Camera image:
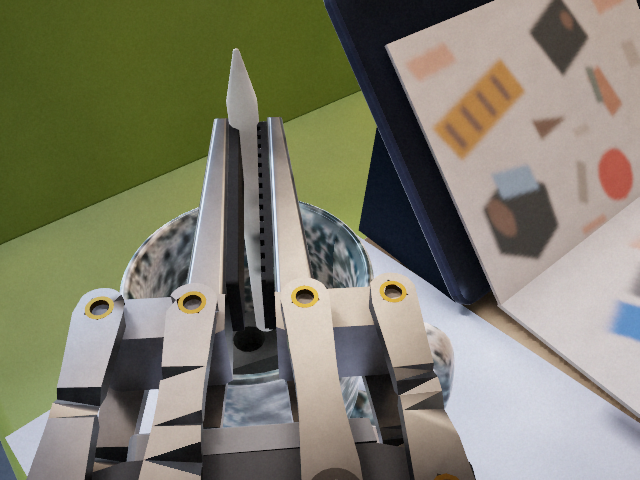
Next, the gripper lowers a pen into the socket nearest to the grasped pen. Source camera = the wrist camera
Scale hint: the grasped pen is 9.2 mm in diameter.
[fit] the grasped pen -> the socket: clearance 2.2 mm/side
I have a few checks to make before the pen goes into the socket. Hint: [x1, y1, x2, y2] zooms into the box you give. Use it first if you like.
[180, 270, 300, 390]
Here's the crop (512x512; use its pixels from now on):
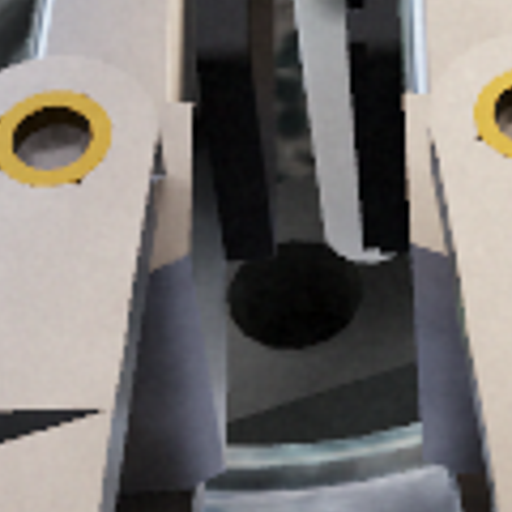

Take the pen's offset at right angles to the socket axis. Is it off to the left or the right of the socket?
right

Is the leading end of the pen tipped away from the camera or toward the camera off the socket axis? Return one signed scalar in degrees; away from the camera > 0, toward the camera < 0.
4

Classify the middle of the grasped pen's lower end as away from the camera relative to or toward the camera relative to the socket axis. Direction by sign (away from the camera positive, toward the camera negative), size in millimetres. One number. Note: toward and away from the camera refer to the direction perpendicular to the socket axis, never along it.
4

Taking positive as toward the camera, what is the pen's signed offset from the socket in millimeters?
-4 mm
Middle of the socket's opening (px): (294, 293)
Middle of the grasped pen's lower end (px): (371, 236)
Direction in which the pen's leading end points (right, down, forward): [0.00, 0.69, 0.73]
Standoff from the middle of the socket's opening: 2 mm
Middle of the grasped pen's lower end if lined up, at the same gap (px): (293, 281)
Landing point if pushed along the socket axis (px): (372, 248)
